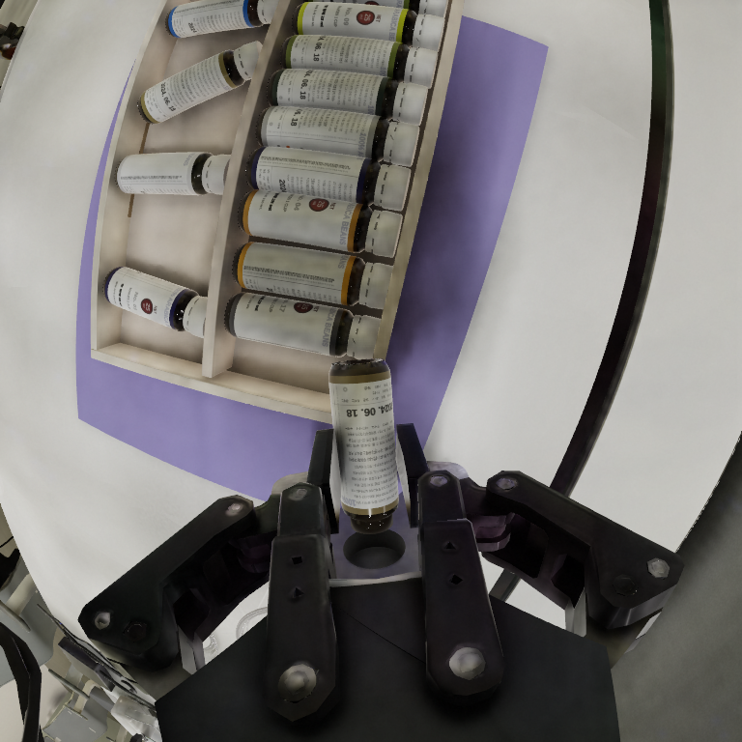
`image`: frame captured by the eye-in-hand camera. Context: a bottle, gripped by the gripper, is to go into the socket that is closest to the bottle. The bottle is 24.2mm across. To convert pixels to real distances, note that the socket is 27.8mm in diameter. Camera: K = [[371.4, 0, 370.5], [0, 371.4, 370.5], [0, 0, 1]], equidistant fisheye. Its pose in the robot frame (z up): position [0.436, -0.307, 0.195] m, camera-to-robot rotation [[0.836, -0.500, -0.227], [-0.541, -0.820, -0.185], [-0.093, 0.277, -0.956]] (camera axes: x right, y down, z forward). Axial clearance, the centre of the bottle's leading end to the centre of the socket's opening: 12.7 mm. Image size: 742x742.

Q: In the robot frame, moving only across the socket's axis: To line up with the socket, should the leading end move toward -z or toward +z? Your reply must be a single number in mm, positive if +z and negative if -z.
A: 1.8
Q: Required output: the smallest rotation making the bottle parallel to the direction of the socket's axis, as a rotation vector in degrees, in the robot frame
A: [8, -5, -1]
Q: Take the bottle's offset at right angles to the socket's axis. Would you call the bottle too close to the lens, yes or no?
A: No
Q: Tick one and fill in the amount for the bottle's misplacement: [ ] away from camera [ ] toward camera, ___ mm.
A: Away from camera, 1.8 mm
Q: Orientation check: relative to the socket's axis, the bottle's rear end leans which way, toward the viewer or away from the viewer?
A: away
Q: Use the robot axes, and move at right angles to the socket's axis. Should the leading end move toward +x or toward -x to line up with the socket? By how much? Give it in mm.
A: +x, 0.3 mm
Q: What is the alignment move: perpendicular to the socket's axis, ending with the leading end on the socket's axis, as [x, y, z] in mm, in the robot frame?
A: [0.3, -0.2, 1.8]
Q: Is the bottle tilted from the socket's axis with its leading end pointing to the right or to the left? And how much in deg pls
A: 0°
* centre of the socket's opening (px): (374, 547)
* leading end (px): (371, 523)
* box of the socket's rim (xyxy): [343, 527, 405, 569]
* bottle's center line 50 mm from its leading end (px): (362, 412)
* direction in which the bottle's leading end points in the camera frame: [0.08, 0.99, 0.11]
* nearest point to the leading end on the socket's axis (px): (372, 526)
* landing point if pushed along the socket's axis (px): (373, 544)
